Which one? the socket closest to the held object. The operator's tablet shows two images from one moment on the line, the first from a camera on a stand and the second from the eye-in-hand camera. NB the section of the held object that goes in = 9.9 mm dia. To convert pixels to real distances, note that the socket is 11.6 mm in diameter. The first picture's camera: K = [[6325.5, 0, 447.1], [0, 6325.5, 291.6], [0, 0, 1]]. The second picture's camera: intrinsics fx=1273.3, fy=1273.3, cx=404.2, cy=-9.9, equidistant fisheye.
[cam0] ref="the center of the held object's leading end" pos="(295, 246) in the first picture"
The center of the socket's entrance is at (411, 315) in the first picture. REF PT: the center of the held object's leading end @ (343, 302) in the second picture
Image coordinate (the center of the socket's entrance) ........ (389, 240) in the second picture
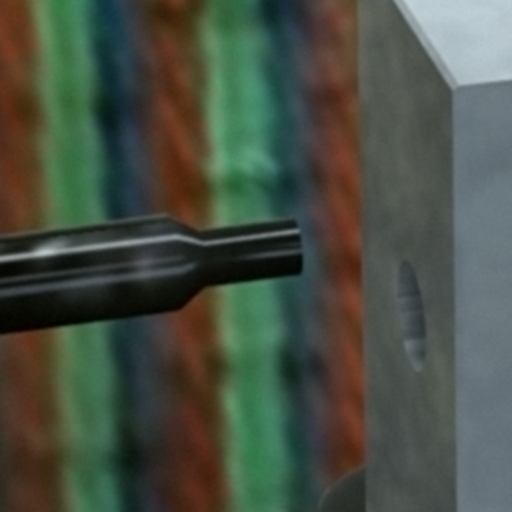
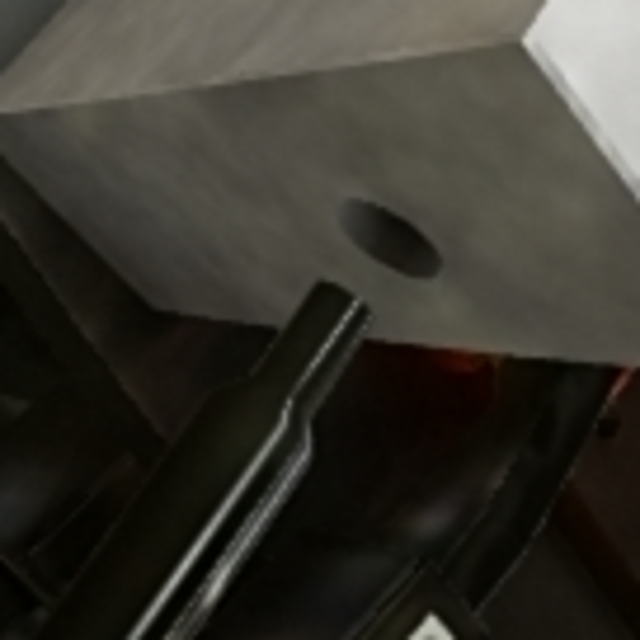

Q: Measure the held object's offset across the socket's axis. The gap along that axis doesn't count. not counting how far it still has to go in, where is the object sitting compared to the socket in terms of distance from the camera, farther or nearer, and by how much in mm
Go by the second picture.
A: nearer, 8.6 mm

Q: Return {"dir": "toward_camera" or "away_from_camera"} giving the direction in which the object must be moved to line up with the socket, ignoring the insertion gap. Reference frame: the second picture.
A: {"dir": "away_from_camera"}
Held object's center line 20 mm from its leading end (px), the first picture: (104, 271)
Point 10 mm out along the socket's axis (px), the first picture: (316, 327)
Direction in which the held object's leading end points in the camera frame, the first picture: [0.96, -0.13, 0.23]
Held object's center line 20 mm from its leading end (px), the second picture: (210, 497)
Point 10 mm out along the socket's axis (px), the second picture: (332, 323)
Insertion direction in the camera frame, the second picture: [0.50, -0.66, 0.55]
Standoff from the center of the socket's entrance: 10.9 mm
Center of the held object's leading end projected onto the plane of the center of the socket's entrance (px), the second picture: (408, 205)
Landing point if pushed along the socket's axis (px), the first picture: (398, 233)

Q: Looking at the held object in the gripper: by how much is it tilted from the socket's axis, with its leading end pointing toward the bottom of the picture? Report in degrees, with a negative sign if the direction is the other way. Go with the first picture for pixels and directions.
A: 0
